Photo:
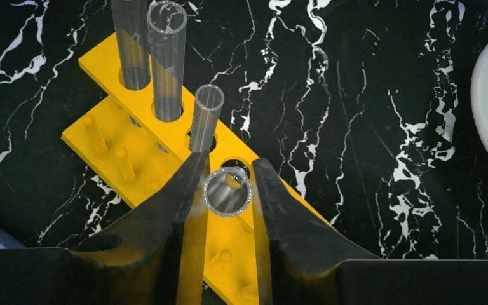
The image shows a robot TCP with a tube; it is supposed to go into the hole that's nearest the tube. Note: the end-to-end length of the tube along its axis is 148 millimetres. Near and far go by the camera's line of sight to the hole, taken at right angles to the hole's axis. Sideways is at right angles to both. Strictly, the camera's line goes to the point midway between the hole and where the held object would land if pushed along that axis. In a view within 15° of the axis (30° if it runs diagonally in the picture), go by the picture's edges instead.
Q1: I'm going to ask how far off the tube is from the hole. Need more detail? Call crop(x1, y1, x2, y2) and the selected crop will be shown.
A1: crop(190, 110, 290, 210)
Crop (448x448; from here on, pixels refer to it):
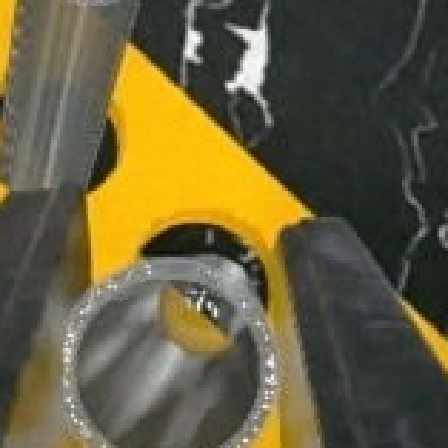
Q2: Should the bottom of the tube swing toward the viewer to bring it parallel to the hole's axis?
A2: Yes
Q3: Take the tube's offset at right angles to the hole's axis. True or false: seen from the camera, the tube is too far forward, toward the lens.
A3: True
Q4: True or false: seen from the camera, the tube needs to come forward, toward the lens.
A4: False
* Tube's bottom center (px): (206, 306)
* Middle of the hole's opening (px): (205, 278)
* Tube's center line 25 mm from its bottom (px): (202, 312)
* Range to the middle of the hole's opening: 28.5 cm
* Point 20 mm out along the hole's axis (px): (225, 239)
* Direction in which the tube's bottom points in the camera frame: [0.00, 0.03, 1.00]
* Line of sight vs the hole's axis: 18 degrees
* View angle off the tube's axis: 2 degrees
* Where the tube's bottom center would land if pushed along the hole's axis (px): (202, 312)
